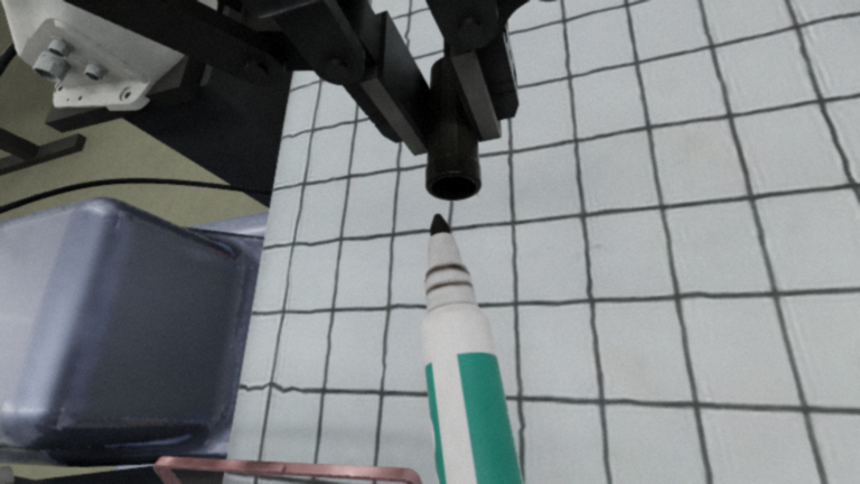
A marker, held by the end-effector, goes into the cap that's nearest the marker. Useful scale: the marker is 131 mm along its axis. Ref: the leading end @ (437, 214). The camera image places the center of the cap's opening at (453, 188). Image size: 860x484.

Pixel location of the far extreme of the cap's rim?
(453, 199)
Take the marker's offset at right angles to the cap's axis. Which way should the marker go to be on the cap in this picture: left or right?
right
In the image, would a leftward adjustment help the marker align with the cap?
No
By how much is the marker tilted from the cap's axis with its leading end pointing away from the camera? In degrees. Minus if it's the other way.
9
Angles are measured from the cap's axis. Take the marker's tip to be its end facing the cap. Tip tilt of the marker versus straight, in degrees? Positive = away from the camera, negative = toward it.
+9°
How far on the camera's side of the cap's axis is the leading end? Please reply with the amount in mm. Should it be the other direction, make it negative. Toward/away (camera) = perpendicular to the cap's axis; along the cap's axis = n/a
3.0
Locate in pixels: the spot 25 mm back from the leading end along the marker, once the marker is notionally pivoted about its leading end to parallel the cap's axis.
(437, 305)
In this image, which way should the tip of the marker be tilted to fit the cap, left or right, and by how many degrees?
Right, 8 degrees
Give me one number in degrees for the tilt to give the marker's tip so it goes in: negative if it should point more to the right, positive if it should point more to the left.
-8°
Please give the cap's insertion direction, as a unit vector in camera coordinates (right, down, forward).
[0.01, -0.92, 0.38]
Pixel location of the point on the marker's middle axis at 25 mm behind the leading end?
(450, 298)
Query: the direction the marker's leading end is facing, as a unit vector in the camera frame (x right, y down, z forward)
[-0.12, -0.84, 0.53]
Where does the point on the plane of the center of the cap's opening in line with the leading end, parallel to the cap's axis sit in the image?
(437, 183)
